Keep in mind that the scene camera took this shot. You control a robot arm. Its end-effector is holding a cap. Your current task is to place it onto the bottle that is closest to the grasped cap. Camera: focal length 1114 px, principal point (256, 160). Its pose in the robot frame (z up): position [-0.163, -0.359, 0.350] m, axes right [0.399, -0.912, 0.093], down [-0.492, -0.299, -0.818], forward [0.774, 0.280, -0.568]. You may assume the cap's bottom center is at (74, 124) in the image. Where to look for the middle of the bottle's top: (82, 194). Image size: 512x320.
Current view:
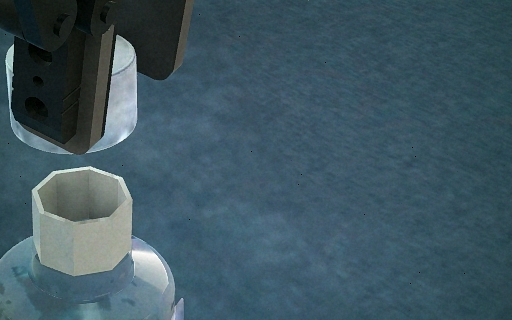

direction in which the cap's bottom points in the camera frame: [-0.04, 0.85, 0.52]
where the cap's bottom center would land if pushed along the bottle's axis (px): (74, 188)
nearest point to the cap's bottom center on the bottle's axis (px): (82, 129)

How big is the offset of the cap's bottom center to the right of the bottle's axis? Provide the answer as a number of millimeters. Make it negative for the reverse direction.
-2

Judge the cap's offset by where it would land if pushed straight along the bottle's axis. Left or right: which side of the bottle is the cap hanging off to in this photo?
left

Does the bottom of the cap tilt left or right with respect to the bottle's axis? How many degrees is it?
right, 3°

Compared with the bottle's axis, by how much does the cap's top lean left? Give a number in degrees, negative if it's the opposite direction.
3

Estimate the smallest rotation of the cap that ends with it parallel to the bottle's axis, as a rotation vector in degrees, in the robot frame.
[4, -2, 0]

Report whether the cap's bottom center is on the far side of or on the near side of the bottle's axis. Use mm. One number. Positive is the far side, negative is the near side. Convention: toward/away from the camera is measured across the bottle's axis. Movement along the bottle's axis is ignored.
3

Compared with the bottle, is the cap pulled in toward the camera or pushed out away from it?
Pushed out

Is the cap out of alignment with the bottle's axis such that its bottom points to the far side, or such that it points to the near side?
near side

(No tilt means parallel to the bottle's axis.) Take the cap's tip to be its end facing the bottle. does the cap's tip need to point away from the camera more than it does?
yes

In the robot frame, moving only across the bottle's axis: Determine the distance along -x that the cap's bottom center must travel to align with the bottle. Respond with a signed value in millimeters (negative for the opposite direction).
1

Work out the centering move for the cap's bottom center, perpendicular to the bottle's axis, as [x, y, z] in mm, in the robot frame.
[-1.1, -3.1, 0.0]

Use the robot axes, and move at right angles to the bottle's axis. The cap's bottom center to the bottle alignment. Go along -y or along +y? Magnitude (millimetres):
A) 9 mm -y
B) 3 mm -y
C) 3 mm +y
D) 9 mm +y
B
